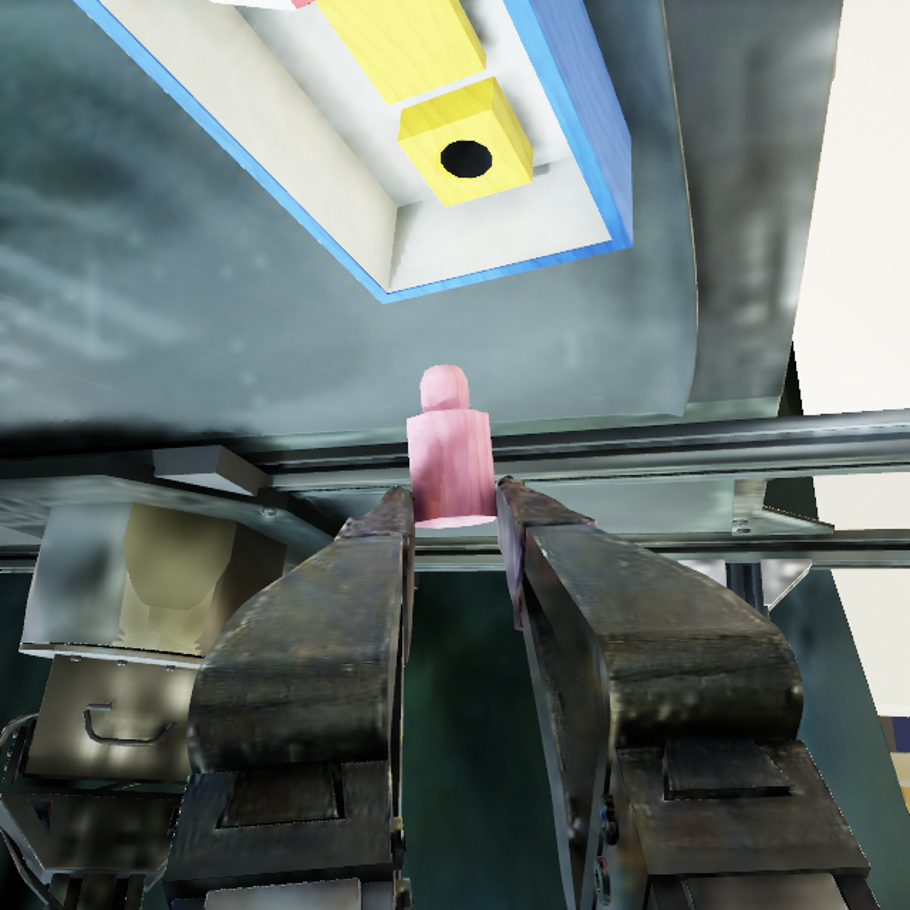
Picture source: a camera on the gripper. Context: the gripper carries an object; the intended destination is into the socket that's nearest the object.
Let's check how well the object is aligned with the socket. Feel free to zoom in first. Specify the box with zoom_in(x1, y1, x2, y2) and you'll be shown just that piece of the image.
zoom_in(250, 80, 740, 570)
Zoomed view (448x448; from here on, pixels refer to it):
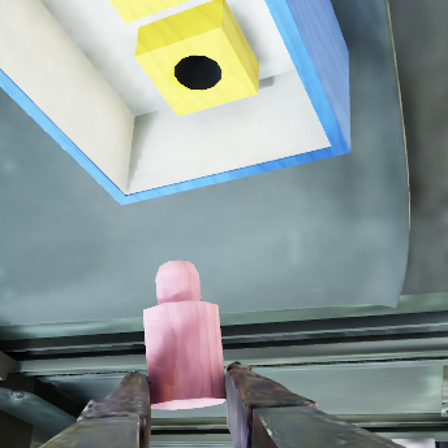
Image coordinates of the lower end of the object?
[176, 265]
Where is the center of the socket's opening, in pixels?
[197, 76]
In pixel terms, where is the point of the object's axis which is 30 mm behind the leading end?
[186, 391]
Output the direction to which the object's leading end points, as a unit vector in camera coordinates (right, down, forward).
[-0.08, -0.98, 0.21]
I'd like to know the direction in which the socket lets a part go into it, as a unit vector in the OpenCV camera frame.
[0.07, -0.93, 0.36]
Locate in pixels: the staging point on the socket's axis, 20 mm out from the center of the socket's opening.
[192, 146]
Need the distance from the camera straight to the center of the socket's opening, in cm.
16.9 cm
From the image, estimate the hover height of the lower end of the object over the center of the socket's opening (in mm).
42 mm
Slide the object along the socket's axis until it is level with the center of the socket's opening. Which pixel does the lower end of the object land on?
[188, 122]
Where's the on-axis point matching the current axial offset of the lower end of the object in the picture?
[185, 230]
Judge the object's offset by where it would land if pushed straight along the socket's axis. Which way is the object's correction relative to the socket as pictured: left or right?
Right
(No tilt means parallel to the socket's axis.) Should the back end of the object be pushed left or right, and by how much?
Left, 9°
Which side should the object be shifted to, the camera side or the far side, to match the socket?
The camera side, 17 mm.
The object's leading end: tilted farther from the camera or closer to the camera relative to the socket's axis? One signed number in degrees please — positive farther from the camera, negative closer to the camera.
-9
